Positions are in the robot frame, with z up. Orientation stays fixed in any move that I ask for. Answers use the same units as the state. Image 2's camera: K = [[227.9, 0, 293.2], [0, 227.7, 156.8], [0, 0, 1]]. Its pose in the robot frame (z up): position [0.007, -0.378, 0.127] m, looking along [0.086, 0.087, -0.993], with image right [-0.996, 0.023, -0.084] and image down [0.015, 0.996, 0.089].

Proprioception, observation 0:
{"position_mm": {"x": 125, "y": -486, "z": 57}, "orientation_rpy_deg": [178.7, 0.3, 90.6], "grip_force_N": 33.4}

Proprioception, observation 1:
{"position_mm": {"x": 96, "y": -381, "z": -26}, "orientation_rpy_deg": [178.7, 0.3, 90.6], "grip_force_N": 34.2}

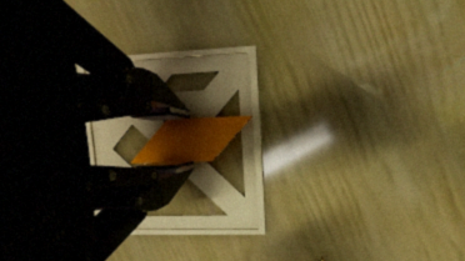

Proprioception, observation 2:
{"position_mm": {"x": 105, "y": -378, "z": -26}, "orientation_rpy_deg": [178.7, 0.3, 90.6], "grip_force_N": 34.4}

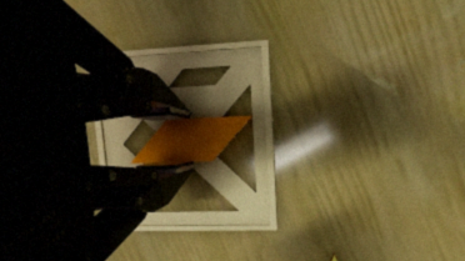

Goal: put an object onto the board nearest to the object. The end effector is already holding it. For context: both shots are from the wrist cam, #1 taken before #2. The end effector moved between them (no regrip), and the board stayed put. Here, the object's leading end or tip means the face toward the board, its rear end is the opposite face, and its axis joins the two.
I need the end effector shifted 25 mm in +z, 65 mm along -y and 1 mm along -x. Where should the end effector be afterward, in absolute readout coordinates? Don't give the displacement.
{"x": 104, "y": -443, "z": -1}
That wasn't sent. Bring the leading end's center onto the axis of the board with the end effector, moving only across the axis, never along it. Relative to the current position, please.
{"x": 8, "y": 1, "z": 0}
